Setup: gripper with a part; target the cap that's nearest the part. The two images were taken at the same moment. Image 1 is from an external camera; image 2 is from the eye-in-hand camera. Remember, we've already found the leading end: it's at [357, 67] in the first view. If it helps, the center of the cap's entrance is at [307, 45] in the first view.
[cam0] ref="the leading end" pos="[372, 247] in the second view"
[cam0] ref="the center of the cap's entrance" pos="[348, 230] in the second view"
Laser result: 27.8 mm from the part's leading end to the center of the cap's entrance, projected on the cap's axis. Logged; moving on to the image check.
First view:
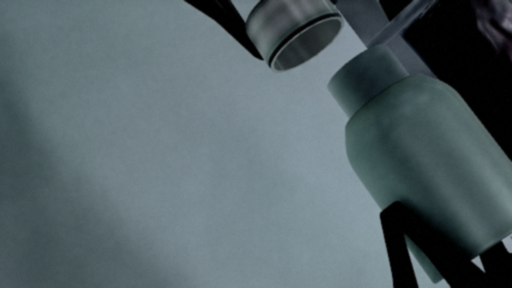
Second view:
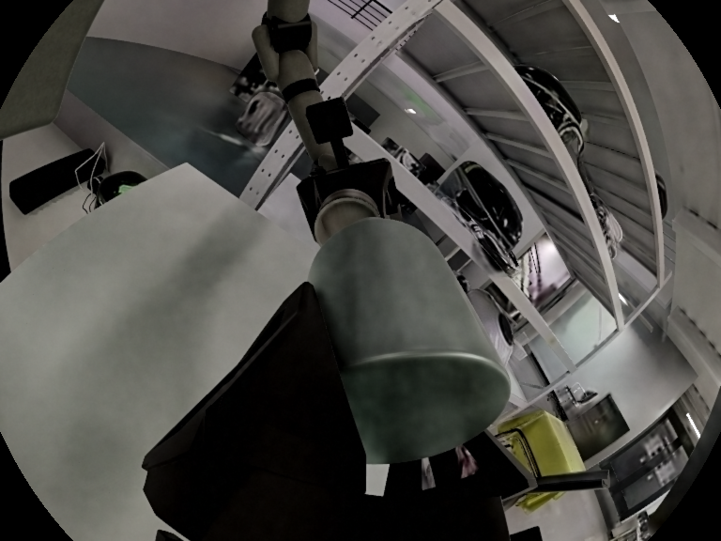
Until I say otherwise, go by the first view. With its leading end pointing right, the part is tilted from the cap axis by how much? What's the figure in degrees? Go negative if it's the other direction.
-1

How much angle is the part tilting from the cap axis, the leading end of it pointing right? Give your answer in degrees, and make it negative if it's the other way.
-1

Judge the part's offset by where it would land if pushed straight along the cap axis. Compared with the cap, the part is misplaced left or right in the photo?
Right
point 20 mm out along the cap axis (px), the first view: [326, 72]
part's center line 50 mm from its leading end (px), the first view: [408, 136]
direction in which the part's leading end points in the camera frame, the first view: [-0.54, -0.80, 0.27]
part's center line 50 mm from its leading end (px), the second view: [379, 290]
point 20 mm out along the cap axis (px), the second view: [347, 242]
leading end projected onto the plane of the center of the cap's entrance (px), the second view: [370, 230]
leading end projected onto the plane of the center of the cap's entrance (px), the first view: [331, 30]

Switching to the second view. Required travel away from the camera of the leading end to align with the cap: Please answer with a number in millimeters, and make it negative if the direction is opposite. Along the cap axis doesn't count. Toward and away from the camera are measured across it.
-1
